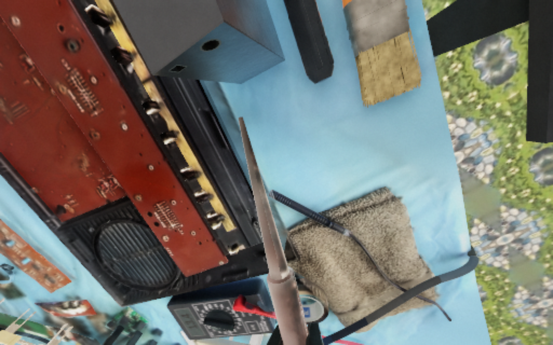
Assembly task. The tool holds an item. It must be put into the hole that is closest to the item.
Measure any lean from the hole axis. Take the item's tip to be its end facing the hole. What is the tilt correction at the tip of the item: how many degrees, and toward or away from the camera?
10° toward the camera
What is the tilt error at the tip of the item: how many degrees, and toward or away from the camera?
10° away from the camera
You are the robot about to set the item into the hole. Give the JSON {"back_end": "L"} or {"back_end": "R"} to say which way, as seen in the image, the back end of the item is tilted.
{"back_end": "L"}
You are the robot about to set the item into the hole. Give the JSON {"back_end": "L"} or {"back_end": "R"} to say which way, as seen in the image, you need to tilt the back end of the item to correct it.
{"back_end": "R"}
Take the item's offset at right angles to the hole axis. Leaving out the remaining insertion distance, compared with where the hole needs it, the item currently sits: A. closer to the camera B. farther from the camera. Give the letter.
A
